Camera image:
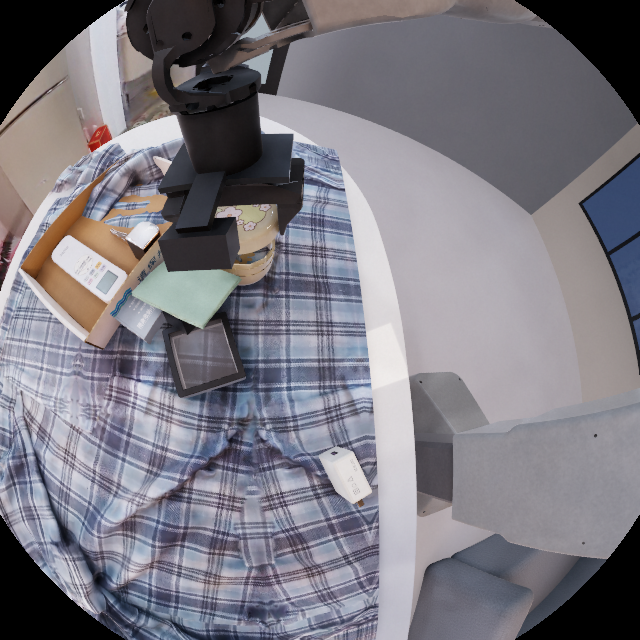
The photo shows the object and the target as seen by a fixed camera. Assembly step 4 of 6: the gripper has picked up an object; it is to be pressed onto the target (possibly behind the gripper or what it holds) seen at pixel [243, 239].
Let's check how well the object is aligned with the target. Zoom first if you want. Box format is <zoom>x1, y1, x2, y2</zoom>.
<zoom>170, 150, 290, 270</zoom>
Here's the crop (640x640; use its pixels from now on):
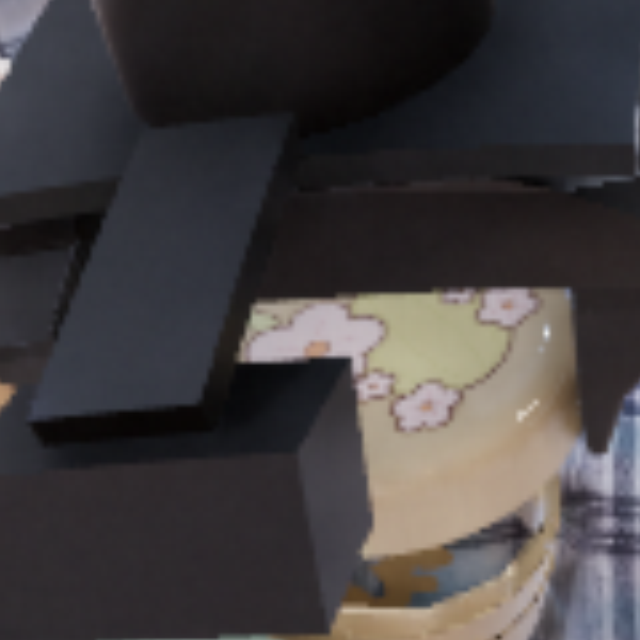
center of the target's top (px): (390, 475)
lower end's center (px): (398, 411)
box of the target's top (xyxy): [223, 352, 554, 616]
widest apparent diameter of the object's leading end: 378 px
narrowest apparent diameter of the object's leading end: 254 px
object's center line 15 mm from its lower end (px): (385, 356)
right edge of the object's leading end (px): (586, 392)
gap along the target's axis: 0.0130 m
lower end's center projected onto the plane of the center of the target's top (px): (395, 451)
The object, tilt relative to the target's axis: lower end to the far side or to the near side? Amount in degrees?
5° to the near side
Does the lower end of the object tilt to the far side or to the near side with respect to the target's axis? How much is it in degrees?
5° to the near side
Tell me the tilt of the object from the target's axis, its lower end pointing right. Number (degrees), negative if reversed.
13
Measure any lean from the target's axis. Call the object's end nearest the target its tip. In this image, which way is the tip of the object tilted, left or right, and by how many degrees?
Right, 13 degrees
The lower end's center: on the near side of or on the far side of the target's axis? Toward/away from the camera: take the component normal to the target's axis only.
far side
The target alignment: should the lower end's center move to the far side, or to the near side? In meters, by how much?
0.0062 m to the near side
